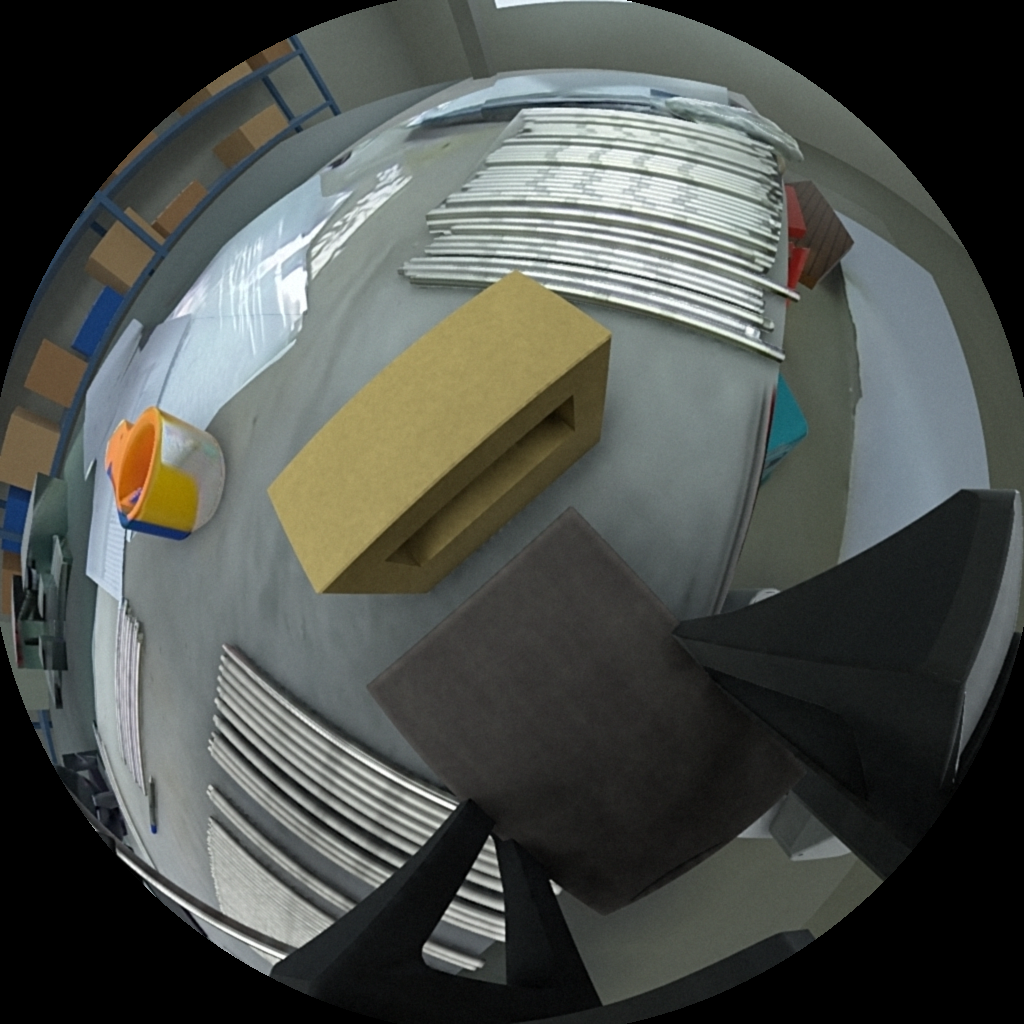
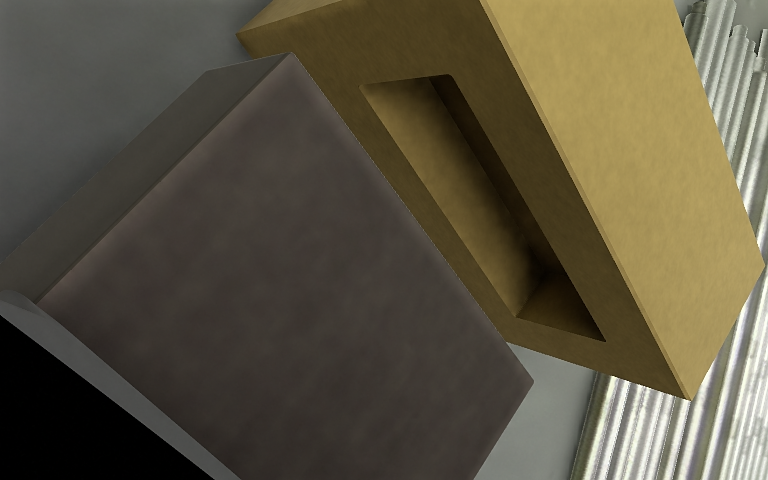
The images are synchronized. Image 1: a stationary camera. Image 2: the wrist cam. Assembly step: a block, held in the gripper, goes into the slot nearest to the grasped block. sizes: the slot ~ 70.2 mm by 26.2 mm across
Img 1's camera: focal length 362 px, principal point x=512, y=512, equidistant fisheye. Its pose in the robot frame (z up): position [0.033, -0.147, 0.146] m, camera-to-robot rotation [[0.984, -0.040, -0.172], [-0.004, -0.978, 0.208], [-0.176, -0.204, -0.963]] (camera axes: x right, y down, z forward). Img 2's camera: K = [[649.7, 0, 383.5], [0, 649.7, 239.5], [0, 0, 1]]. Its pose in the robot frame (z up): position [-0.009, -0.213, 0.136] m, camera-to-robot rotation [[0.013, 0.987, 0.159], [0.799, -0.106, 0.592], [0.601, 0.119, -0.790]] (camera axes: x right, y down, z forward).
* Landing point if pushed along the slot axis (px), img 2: x=472, y=133
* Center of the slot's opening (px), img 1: x=488, y=489
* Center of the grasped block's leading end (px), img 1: x=473, y=604
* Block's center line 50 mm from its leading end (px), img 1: x=599, y=743
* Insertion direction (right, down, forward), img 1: [-0.64, -0.72, 0.27]
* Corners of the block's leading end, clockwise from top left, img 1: x=363, y=686, x=571, y=504, x=572, y=524, x=406, y=670
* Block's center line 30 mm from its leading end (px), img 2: x=261, y=390
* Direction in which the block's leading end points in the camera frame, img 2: [0.59, -0.73, 0.35]
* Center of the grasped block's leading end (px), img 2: x=385, y=237
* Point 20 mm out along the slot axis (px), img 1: x=532, y=538

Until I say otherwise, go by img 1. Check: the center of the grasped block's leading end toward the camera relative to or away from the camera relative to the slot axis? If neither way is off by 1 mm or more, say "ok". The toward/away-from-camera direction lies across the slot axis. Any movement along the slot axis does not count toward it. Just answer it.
Toward
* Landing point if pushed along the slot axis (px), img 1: x=419, y=534

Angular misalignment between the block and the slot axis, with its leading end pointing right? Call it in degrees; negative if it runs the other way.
-1

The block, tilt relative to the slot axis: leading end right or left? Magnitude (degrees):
Left, 1 deg
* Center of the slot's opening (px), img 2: x=489, y=221

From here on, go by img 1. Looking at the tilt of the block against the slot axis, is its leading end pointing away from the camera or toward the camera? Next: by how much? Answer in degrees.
Away, 1 deg
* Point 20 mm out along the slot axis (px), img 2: x=431, y=295
